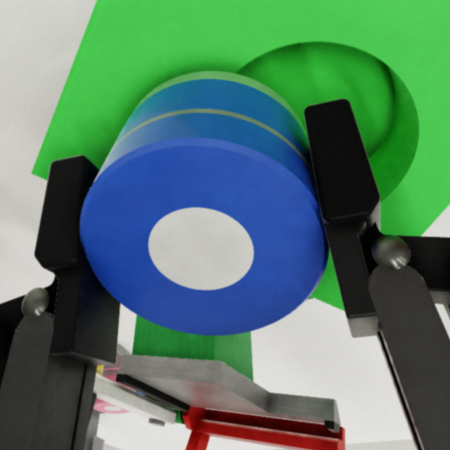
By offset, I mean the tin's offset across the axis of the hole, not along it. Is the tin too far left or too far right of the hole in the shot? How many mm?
Left, 20 mm
